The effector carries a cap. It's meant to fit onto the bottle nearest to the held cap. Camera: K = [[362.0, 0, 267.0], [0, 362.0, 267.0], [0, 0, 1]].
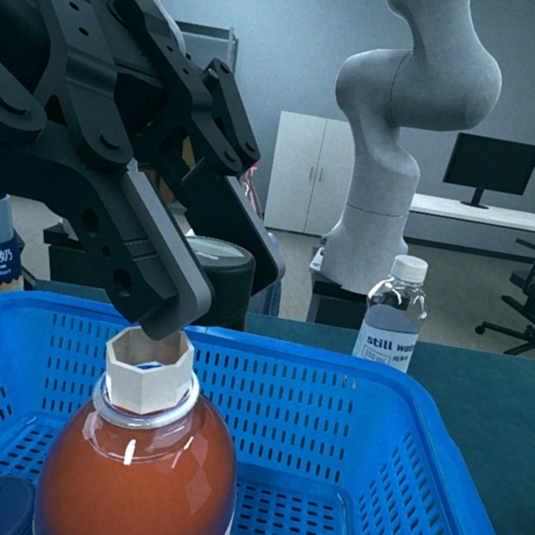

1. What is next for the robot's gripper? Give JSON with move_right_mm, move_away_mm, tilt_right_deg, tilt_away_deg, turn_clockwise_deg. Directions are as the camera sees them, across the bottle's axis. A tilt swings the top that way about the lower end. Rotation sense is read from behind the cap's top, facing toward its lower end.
{"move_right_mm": -12.6, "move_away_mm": -4.7, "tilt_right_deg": -3, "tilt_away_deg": -2, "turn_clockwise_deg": 0}
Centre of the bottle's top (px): (151, 345)
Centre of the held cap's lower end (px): (198, 302)
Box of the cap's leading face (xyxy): [145, 282, 247, 327]
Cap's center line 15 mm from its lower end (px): (205, 256)
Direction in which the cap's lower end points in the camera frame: [-0.20, 0.93, 0.31]
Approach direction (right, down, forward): [-0.16, 0.92, 0.36]
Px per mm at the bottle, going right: 3.5
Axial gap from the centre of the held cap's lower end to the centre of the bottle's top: 13 mm
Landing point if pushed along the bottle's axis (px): (194, 338)
